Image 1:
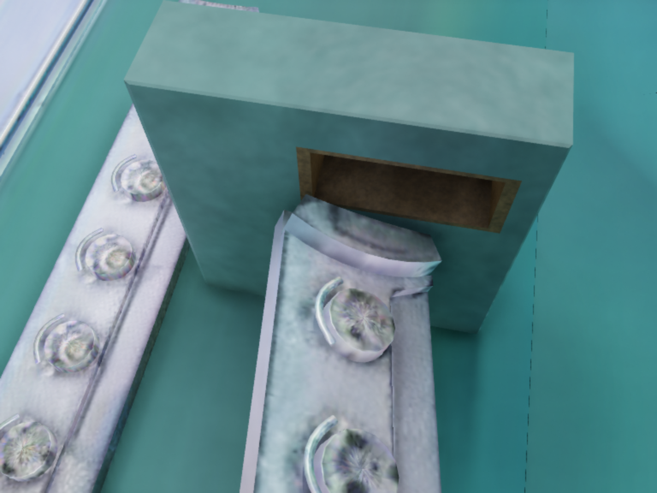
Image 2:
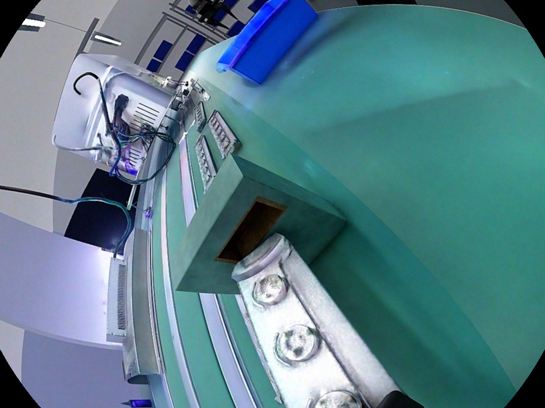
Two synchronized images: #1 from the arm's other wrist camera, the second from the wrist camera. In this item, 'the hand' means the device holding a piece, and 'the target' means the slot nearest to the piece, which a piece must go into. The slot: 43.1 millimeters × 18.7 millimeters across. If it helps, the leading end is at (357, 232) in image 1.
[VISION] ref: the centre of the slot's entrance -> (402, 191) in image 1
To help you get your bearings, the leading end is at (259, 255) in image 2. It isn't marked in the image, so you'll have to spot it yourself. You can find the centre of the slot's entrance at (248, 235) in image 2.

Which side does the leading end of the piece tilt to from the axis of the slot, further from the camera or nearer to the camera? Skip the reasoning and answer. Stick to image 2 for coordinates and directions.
further

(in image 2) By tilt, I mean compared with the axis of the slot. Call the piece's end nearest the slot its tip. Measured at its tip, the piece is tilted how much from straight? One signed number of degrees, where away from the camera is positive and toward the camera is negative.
+13.1°

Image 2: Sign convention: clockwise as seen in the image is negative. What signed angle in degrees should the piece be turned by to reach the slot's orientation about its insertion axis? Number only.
22.7

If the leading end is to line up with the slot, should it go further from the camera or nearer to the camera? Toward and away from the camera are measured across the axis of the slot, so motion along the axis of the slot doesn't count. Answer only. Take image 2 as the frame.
nearer

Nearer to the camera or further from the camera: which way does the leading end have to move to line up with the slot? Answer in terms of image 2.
nearer
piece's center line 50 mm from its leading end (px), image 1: (354, 426)
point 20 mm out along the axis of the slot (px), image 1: (389, 266)
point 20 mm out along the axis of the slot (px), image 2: (261, 262)
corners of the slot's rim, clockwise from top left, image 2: (256, 201), (283, 210), (243, 261), (217, 257)
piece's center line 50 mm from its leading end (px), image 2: (295, 323)
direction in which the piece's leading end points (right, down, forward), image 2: [-0.35, -0.41, 0.84]
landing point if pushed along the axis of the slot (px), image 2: (256, 249)
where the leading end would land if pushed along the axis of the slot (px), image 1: (361, 213)
